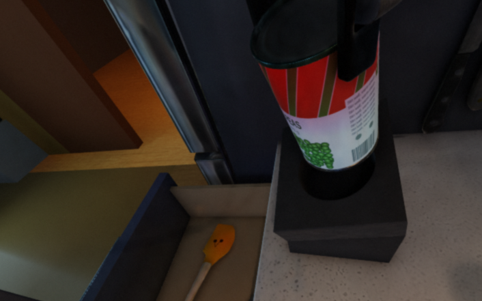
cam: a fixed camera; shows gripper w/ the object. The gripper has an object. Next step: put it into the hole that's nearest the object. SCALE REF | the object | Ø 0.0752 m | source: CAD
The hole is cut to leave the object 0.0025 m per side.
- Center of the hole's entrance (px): [333, 165]
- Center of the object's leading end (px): [337, 139]
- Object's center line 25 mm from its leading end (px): [333, 121]
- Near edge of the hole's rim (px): [345, 197]
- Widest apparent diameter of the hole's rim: 80 px
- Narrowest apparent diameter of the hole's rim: 62 px
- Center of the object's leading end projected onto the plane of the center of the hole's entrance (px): [341, 149]
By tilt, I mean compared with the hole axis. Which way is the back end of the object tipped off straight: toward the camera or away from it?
The back end is tipped toward the camera.
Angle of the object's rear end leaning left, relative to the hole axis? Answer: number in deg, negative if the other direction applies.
-3
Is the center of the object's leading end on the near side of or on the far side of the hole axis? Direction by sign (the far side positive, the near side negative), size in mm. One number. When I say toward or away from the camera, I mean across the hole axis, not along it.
16
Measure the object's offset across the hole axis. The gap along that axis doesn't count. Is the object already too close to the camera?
No
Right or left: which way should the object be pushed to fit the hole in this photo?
It should be pushed to the left.
